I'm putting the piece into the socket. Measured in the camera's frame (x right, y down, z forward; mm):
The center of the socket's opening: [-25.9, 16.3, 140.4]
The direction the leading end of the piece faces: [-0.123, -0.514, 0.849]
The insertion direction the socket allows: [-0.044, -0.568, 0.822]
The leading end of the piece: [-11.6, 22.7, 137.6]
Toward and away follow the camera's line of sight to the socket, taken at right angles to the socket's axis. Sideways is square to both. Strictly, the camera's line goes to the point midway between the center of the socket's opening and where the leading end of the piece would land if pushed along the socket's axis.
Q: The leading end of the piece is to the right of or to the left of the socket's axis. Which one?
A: right
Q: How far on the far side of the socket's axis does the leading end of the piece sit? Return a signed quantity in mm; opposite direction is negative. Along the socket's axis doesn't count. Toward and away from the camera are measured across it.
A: 1.5
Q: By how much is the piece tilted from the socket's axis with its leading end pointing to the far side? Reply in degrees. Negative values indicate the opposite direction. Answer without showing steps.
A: 4
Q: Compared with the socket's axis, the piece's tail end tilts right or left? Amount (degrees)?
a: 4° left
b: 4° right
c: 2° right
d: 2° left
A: b
